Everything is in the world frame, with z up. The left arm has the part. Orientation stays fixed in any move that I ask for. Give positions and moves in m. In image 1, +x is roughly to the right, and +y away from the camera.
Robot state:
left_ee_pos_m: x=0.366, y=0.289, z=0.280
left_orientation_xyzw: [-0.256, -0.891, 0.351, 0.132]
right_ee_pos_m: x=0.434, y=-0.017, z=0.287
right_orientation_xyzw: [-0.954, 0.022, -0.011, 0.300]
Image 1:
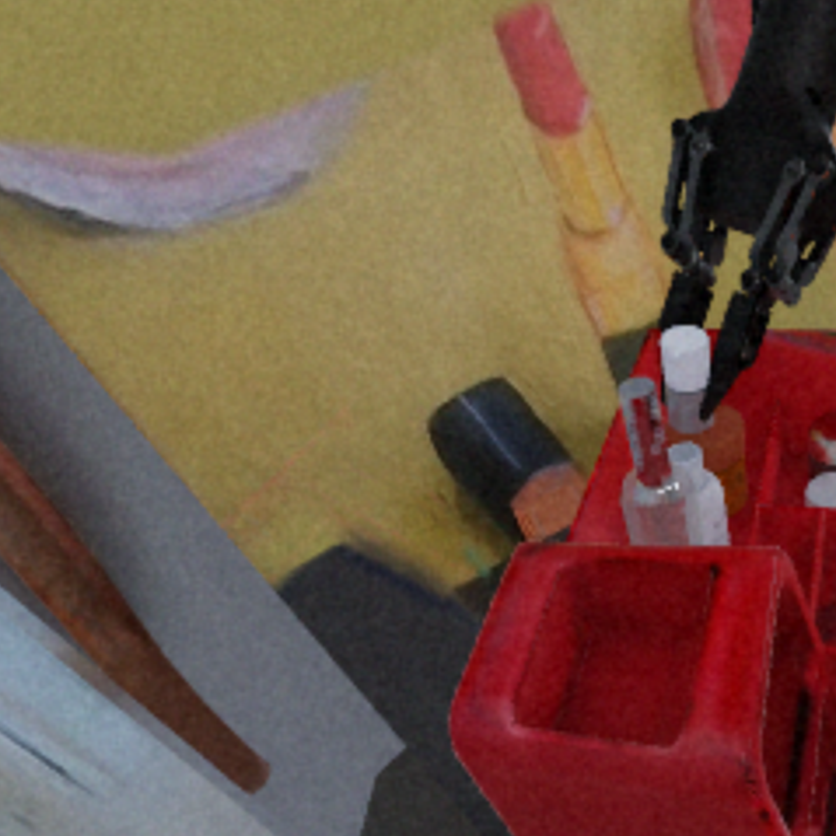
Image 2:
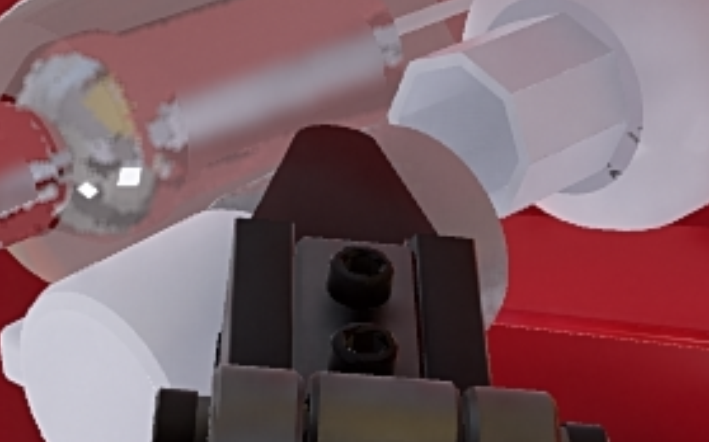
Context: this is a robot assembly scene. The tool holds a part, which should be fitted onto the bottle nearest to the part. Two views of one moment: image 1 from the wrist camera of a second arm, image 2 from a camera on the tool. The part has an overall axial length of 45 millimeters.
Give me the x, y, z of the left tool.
x=0.366, y=0.289, z=0.280
